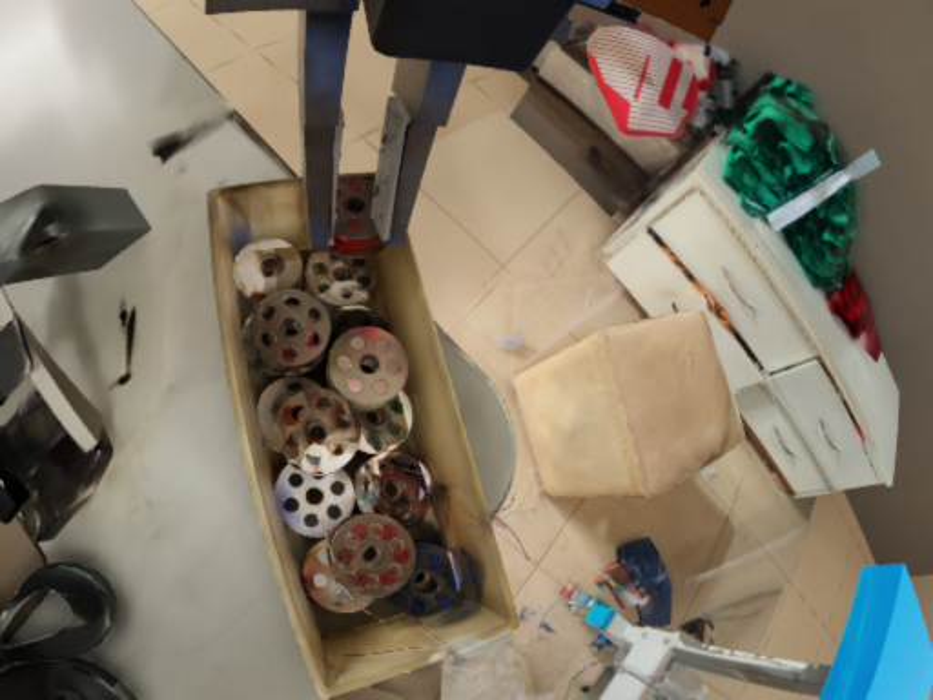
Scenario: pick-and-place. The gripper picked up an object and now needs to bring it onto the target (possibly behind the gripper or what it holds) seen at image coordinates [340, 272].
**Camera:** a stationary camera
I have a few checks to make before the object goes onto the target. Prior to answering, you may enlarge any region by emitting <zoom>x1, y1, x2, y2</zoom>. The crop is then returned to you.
<zoom>230, 190, 420, 380</zoom>
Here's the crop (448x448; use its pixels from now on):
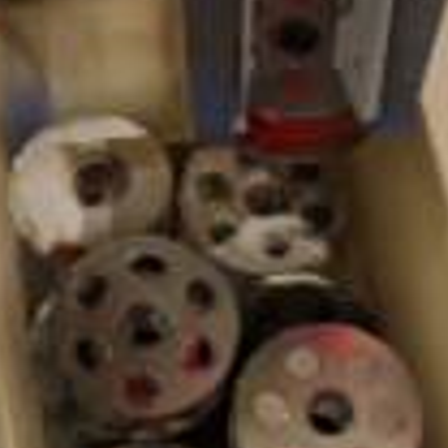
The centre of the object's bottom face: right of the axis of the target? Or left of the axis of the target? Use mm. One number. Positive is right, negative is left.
0.2
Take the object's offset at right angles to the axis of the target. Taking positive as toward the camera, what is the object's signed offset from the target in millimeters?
-6.1 mm
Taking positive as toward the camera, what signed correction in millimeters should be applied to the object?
+6.1 mm
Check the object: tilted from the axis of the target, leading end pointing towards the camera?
yes
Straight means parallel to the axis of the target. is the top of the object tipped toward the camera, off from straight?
no
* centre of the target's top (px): (262, 196)
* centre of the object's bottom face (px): (288, 90)
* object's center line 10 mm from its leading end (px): (296, 42)
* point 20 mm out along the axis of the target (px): (277, 130)
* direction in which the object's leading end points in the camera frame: [-0.31, 0.43, 0.85]
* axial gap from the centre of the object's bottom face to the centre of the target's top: 20.9 mm
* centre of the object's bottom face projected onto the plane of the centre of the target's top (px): (271, 163)
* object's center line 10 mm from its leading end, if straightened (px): (299, 50)
